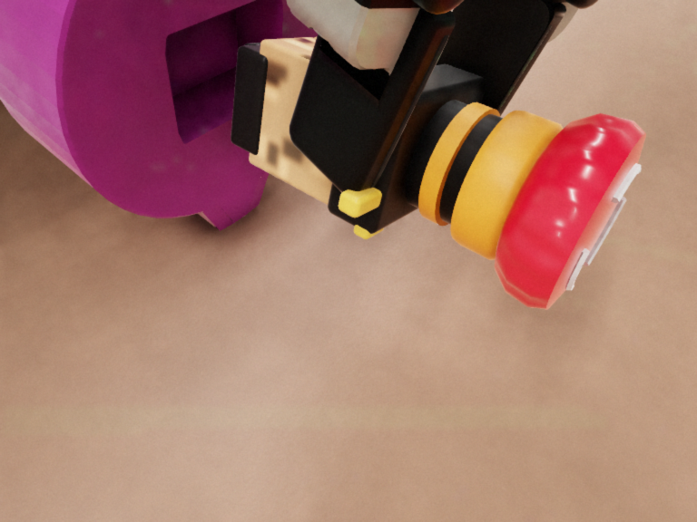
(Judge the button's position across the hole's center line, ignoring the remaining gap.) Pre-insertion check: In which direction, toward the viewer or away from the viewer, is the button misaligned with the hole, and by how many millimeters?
Away from the viewer, 4.3 mm
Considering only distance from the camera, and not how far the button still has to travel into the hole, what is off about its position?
It is too far from the camera
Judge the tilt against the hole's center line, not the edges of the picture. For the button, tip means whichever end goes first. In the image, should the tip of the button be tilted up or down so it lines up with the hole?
up
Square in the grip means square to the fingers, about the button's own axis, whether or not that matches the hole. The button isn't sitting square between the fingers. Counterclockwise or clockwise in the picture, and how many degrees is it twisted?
Clockwise, 3°
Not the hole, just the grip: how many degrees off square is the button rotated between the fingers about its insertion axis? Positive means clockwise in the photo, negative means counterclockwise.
3°
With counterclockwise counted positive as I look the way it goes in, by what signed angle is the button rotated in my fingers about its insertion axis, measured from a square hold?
-3°
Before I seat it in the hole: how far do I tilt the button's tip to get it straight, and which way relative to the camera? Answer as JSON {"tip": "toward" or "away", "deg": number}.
{"tip": "toward", "deg": 4}
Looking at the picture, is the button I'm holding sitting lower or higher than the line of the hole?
higher
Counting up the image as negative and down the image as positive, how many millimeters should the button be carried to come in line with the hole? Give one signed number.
+2.8 mm
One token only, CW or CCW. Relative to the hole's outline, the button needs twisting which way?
CCW
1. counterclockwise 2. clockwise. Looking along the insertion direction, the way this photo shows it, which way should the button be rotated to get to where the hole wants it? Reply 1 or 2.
1
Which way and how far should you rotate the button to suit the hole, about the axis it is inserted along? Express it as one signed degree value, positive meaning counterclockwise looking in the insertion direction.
+17°
